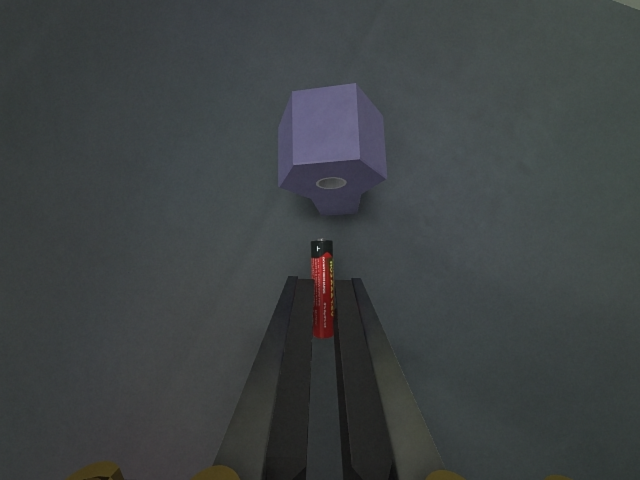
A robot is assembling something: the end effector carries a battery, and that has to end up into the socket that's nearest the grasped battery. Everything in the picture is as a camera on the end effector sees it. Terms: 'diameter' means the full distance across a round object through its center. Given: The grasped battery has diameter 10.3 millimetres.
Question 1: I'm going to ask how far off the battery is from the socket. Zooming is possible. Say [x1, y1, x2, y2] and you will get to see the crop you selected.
[200, 150, 420, 370]
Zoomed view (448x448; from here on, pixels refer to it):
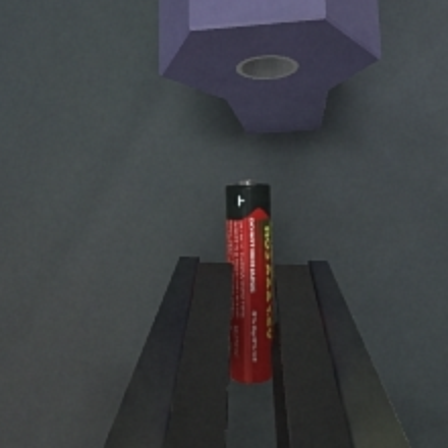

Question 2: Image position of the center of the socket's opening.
(267, 68)

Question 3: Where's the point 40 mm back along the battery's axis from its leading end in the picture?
(251, 356)

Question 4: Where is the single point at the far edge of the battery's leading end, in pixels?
(248, 179)

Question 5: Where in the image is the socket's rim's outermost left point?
(240, 69)

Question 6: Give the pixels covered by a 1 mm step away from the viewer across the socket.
1.7

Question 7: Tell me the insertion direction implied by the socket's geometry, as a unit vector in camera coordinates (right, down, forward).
[-0.03, -0.99, 0.15]

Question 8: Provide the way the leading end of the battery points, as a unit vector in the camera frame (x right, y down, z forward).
[-0.02, -1.00, -0.02]

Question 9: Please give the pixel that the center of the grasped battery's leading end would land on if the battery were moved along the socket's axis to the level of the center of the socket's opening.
(244, 78)

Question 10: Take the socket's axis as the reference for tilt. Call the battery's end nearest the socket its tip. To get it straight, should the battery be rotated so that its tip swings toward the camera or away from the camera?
Away from the camera

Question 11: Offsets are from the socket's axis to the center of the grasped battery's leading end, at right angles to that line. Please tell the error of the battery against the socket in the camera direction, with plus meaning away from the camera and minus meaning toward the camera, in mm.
+6 mm
